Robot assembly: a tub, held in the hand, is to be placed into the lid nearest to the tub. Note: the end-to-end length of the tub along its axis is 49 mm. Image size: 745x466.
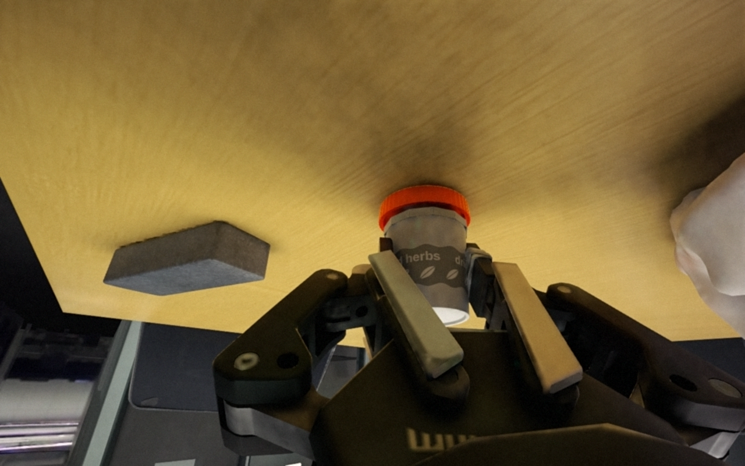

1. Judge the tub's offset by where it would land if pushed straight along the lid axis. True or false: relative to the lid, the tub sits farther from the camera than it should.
False

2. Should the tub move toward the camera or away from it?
away

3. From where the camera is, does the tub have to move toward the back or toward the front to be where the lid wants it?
back

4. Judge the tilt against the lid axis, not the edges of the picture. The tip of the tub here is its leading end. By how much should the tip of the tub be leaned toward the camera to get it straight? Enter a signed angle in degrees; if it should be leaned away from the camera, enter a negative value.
4°

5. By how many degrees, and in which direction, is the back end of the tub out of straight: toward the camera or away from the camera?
4°, toward the camera
